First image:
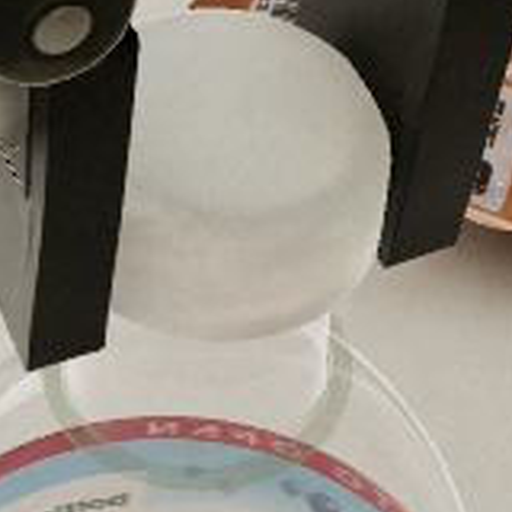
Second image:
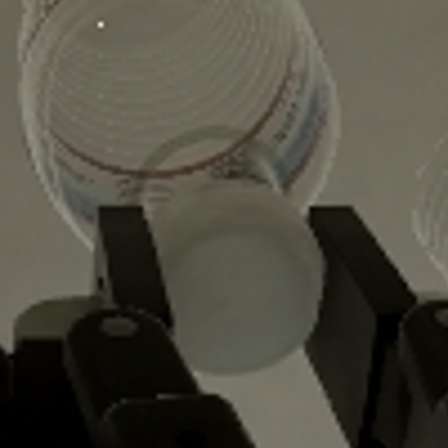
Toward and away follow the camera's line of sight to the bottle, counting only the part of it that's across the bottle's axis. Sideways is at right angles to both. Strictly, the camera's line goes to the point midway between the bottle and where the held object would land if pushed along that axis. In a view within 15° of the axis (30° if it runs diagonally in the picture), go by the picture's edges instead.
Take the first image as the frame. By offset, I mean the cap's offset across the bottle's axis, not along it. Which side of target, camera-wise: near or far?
Far.
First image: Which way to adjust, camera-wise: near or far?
Near.
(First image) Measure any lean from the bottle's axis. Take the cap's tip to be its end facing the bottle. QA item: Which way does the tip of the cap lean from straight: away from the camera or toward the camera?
The tip leans 3° away from the camera.
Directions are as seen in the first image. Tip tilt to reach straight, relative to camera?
3° toward the camera.
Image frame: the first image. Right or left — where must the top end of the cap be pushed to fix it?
It must be pushed to the left.
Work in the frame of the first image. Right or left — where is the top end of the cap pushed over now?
It is pushed over to the right.
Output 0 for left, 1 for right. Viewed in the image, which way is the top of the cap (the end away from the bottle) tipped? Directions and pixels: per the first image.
1
